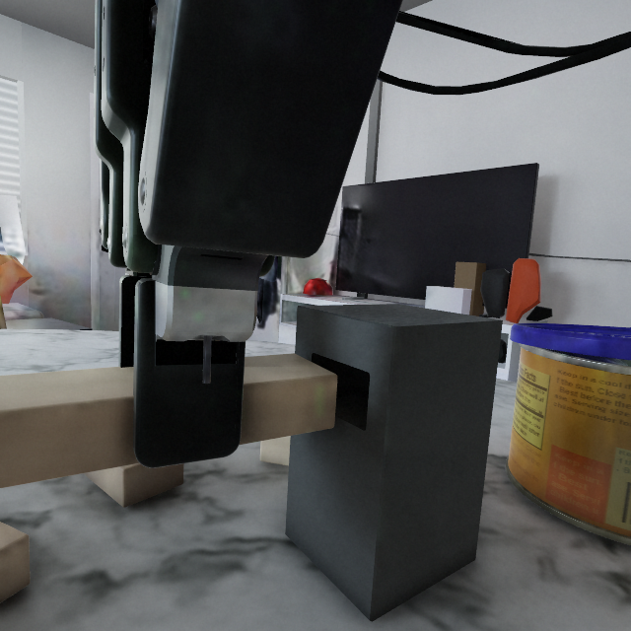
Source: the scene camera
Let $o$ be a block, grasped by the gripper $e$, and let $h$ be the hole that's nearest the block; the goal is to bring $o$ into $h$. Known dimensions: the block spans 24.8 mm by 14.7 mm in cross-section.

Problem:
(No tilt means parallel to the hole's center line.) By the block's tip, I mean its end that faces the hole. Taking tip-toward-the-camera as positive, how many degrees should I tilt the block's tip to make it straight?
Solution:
-6 degrees

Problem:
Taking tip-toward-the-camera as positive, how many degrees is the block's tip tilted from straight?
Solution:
6 degrees
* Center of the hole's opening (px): [336, 388]
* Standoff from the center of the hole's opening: 4 mm

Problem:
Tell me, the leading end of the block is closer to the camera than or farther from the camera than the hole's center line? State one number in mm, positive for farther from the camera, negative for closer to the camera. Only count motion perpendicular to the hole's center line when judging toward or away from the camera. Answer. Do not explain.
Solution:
5

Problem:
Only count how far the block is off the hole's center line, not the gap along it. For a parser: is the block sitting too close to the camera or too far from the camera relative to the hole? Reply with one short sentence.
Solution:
It is too far from the camera.
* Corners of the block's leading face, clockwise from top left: [295, 352], [339, 374], [335, 428], [292, 398]

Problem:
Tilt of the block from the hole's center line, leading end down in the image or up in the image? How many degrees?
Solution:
1 deg down

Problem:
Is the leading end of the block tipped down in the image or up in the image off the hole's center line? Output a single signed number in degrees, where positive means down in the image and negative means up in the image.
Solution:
1
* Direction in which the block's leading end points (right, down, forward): [0.87, -0.02, 0.50]
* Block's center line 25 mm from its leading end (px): [228, 398]
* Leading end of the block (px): [313, 387]
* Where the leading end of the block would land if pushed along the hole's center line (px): [325, 385]

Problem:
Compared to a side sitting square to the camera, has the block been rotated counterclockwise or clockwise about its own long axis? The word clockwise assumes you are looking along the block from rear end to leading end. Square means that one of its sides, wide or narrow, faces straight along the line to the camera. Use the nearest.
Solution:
Clockwise
